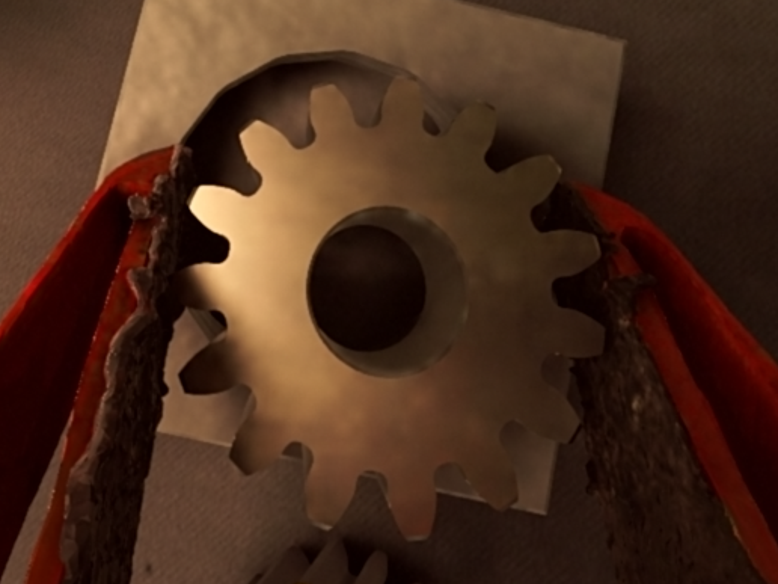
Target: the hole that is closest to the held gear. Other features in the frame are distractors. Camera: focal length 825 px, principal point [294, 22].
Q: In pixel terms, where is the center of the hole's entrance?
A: [330, 216]
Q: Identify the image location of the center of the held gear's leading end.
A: [365, 287]
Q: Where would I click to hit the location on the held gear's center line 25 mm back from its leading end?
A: [388, 289]
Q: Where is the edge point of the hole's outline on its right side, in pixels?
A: [494, 214]
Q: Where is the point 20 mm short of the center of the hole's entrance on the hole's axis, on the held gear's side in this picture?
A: [352, 234]
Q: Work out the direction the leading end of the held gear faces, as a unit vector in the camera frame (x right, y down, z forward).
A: [-0.01, 0.30, 0.96]
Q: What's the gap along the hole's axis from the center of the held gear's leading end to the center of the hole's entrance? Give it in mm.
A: Unclear from nearly end-on: probably 0 to 6 mm. A look from the side would settle it.
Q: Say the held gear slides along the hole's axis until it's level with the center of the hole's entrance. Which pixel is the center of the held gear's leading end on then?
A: [359, 281]
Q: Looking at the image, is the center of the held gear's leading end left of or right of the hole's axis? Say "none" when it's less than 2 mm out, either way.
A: Right
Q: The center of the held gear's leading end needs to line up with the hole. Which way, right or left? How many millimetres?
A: Left, 3.8 mm
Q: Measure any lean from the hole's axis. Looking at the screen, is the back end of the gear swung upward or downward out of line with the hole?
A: upward
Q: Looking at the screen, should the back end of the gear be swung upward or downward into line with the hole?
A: downward
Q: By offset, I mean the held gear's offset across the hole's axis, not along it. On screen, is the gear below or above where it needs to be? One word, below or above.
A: below
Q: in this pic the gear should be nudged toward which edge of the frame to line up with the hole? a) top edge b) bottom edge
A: a
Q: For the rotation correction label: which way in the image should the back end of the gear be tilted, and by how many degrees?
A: Right, 4.0°
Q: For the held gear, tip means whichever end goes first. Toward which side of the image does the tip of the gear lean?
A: Right
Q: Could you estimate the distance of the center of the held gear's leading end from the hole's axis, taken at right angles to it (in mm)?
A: 9.1 mm
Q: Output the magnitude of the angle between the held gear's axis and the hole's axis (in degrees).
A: 10.4 degrees
